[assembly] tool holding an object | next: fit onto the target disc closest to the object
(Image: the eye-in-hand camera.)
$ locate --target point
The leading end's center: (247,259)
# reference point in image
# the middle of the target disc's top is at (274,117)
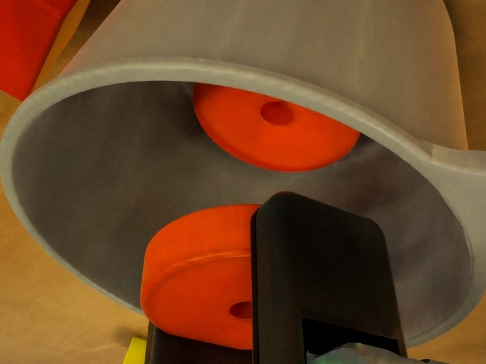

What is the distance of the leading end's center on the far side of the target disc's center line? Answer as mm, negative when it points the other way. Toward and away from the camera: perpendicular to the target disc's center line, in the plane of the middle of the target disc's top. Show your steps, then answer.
Leading end at (247,259), target disc at (274,117)
Gap along the axis ≈ 34.3 mm
Pushed straight on, it lands at (283,127)
Its miss has a component of 7.0 px to the far side
Scale that way ≈ 3.14 px/mm
Offset = 7.0 / 3.14 = 2.2 mm
=> +2.2
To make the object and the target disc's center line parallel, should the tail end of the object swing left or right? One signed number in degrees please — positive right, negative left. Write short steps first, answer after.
Leading end at (247,259)
10 mm back along its center line: (248,309)
If it were straight, that would be at (234,308)
The difference has a component of 13.5 px right
At about 5.74 px/mm, that's 13.5 / 5.74 = 2.4 mm
Its tail end leans asin(2.4 / 10) = 14° that way, so its leading end points left
=> -14
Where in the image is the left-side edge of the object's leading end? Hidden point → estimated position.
(145,252)
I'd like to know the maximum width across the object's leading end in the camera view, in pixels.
205
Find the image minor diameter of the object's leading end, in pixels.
105
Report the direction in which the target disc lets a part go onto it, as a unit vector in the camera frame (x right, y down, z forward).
[0.23, -0.77, 0.60]
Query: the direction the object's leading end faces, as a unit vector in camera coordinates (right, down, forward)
[0.00, -0.79, 0.62]
